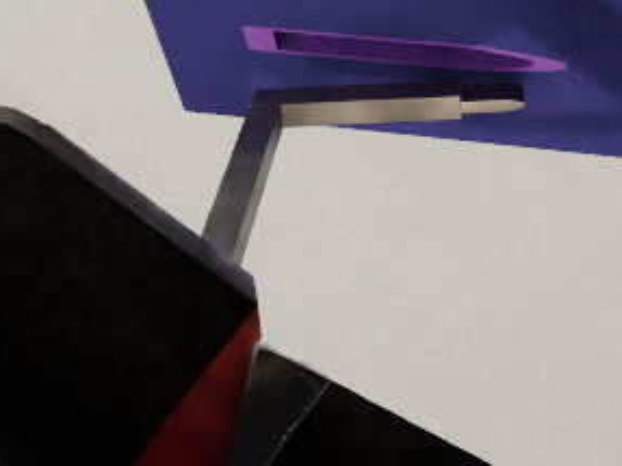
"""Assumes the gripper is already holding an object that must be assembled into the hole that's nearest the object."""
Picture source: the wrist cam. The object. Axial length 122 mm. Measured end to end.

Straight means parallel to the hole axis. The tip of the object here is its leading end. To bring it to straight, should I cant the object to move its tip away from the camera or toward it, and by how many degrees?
Tip toward the camera, 27°
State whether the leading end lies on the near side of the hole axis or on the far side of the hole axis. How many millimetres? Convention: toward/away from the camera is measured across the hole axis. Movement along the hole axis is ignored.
far side, 4.3 mm
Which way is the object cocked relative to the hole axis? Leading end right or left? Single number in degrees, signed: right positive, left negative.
-4
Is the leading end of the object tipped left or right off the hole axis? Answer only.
left
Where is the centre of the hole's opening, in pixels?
(400, 51)
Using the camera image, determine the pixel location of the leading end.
(389, 94)
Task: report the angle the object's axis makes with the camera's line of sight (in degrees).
26 degrees
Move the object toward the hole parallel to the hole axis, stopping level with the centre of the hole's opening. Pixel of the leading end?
(398, 65)
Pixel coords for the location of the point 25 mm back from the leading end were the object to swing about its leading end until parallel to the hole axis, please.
(354, 205)
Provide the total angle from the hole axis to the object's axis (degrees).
27 degrees
